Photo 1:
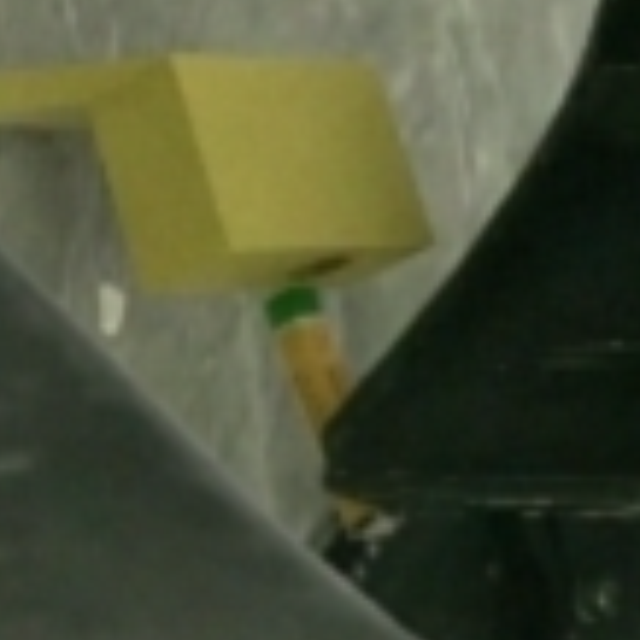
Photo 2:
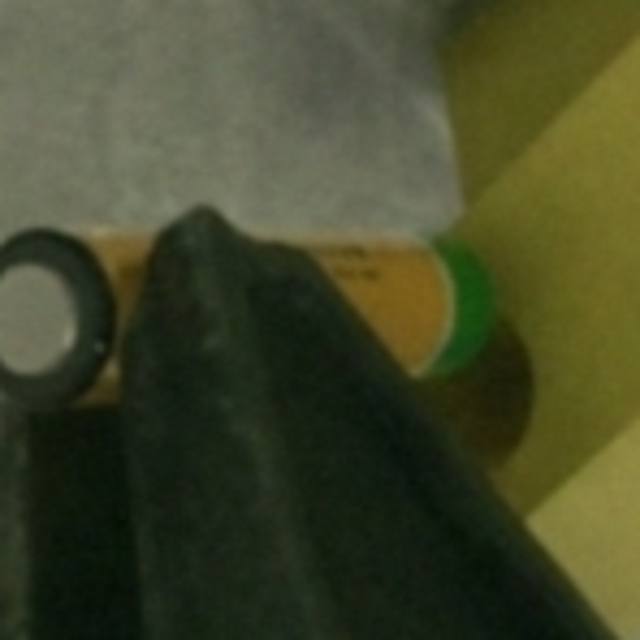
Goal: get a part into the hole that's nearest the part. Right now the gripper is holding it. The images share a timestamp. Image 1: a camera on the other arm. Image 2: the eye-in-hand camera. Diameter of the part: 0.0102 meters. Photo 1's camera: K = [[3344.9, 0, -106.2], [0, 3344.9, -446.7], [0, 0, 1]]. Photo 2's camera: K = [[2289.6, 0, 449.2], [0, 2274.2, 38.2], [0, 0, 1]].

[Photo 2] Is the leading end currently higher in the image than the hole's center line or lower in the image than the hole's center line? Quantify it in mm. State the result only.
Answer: 6.3 mm higher

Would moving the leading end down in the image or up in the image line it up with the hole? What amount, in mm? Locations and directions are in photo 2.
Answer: 6.3 mm down

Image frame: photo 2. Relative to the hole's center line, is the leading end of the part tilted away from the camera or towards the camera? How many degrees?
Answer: 8.5° away

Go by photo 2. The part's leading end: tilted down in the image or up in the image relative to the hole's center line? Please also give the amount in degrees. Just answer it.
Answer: 3.7° up

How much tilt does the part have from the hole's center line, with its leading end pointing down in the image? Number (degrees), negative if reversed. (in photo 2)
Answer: -3.7

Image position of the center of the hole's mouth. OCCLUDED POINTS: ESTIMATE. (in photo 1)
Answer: (316, 269)

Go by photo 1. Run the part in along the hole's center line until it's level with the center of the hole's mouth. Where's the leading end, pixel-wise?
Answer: (282, 279)

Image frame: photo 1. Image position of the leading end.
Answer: (286, 292)

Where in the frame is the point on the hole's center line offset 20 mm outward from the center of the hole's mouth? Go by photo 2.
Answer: (269, 384)

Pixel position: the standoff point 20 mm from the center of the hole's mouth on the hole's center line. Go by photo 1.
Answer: (352, 379)

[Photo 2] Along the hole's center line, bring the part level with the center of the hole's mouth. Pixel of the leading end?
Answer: (464, 304)

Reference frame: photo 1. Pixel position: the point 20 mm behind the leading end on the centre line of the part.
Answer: (327, 397)

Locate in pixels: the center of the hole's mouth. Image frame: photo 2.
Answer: (461, 390)

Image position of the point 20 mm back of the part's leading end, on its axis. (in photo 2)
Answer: (282, 308)

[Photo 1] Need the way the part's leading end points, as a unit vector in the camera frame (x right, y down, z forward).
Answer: [-0.28, -0.77, 0.57]

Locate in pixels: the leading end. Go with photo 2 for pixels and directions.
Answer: (443, 302)

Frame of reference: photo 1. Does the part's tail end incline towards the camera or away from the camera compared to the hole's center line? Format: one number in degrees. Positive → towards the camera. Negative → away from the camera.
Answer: 8.5

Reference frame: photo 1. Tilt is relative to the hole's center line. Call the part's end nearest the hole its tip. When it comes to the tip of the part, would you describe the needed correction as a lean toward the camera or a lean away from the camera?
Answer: Toward
